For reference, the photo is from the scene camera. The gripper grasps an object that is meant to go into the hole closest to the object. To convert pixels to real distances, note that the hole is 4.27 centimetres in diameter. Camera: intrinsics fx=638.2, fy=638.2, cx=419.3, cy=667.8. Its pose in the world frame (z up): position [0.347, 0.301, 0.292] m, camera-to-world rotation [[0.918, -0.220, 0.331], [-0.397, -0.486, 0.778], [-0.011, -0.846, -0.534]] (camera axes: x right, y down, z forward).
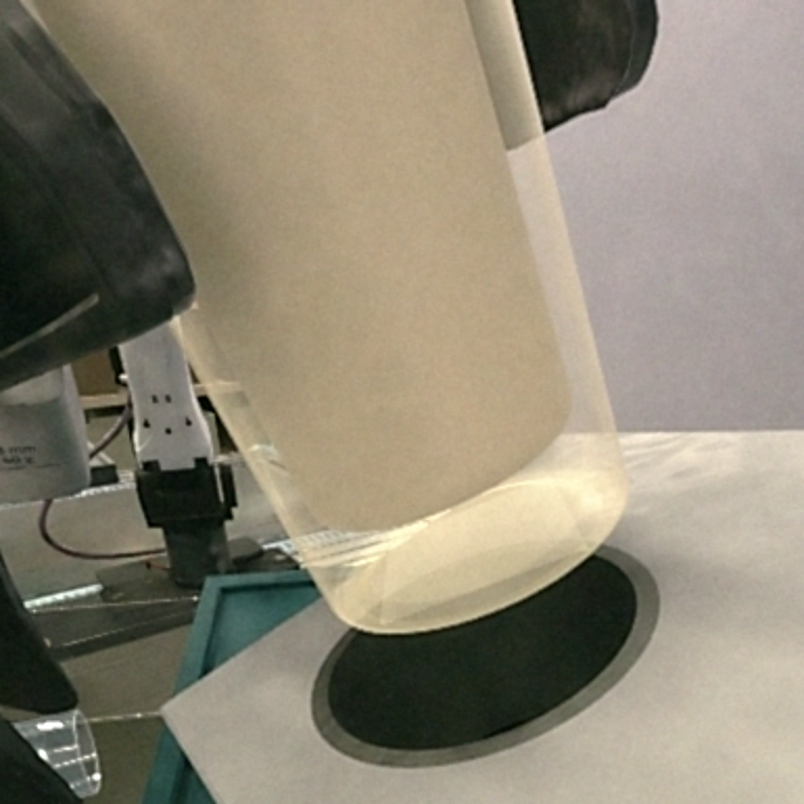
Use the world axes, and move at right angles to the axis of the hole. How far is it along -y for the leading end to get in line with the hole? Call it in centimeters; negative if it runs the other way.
0.51
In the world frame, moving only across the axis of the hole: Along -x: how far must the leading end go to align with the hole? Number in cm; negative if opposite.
0.61
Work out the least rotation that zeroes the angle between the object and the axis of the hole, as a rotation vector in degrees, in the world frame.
[1, 1, 0]
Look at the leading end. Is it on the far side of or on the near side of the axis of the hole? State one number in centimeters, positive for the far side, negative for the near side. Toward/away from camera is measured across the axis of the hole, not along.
0.67
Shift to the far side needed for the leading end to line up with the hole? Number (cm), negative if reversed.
-0.67
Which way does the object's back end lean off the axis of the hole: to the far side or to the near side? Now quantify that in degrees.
0°
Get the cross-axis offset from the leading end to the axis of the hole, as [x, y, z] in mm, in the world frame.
[-6.1, -5.1, -1.7]
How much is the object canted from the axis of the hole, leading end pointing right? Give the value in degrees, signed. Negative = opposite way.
1
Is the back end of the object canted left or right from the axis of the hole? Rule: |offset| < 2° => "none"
none
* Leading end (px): (472, 543)
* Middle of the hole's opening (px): (471, 634)
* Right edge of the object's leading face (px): (620, 478)
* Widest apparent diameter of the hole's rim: 327 px
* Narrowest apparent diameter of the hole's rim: 170 px
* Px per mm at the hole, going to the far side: 3.8
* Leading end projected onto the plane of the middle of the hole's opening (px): (494, 599)
